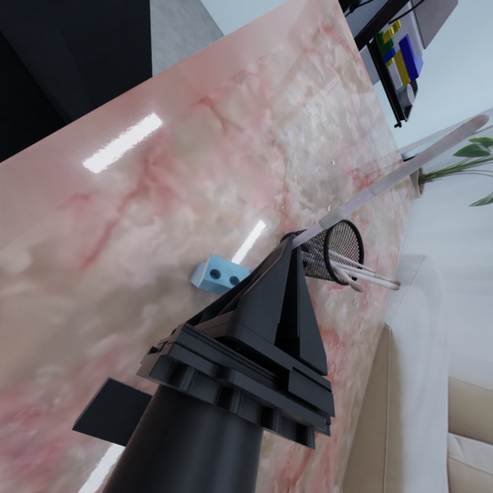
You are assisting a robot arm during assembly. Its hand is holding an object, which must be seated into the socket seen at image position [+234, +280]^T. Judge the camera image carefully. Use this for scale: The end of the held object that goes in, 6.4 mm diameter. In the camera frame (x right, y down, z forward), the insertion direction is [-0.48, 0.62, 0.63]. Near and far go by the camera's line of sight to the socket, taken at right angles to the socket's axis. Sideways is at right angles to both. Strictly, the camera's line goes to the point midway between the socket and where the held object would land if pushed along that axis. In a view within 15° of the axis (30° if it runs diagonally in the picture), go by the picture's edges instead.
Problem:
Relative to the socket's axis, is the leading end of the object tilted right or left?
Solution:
Left

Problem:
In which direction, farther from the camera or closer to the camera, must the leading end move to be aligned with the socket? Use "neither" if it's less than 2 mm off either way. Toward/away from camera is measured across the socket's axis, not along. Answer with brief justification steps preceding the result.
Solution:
Leading end at (250, 272), socket at (234, 280)
Gap along the axis ≈ 17.5 mm
Pushed straight in, it lands at (241, 281)
Its miss has a component of 4.9 px farther from the camera
Scale that way ≈ 0.75 px/mm
Offset = 4.9 / 0.75 = 6.5 mm
Answer: Closer

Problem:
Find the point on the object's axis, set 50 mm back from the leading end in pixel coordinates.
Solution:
(289, 246)

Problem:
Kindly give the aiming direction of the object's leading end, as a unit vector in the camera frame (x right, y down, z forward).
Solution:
[-0.61, 0.51, 0.60]

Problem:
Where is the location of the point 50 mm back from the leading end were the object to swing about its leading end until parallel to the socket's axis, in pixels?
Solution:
(281, 240)
